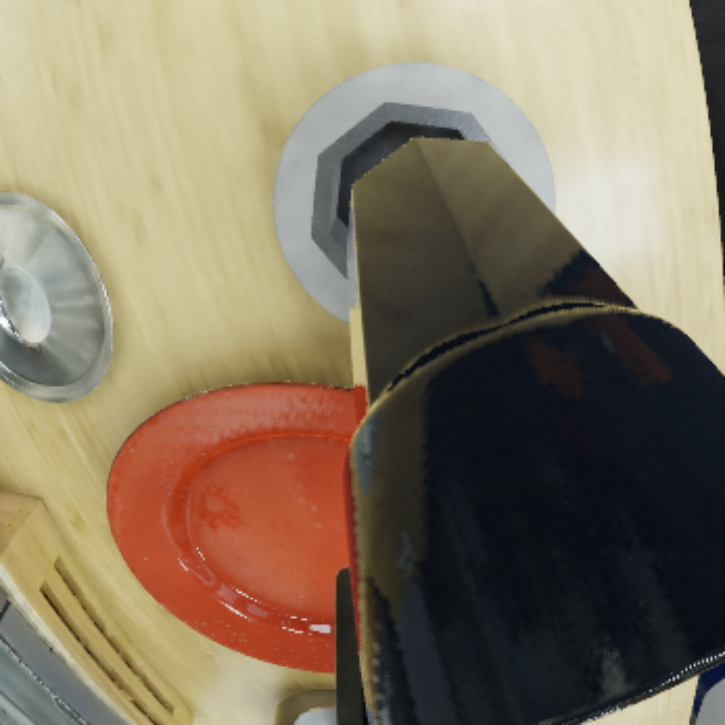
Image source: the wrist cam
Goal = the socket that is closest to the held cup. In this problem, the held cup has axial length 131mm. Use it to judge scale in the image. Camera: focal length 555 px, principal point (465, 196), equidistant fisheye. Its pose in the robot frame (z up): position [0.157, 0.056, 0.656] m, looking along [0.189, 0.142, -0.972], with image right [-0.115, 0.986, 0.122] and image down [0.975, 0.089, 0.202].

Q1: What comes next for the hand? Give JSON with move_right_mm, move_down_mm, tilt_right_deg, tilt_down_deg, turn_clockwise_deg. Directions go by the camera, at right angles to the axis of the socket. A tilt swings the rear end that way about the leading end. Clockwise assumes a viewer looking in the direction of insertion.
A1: {"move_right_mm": -5.0, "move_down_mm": 5.9, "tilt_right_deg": -9, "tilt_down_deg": -19, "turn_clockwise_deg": 0}
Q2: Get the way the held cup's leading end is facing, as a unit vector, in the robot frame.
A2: [-0.31, -0.19, -0.93]
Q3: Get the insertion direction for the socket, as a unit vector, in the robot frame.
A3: [0.00, 0.00, -1.00]
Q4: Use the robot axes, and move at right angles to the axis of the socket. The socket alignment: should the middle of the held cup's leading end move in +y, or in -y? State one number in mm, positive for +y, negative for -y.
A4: -4.3
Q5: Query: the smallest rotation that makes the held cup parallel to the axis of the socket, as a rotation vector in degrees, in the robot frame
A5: [11, -18, 0]
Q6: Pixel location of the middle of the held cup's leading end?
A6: (436, 217)
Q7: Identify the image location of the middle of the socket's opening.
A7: (415, 208)
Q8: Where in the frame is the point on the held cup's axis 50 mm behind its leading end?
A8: (486, 338)
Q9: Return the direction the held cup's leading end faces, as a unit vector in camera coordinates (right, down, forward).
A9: [-0.26, -0.51, 0.82]
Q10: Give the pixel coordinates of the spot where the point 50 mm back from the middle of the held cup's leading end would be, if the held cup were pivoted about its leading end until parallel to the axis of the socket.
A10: (453, 276)
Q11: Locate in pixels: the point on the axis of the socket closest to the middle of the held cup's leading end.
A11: (419, 237)
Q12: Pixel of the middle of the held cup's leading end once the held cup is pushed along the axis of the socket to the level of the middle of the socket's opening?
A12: (428, 192)
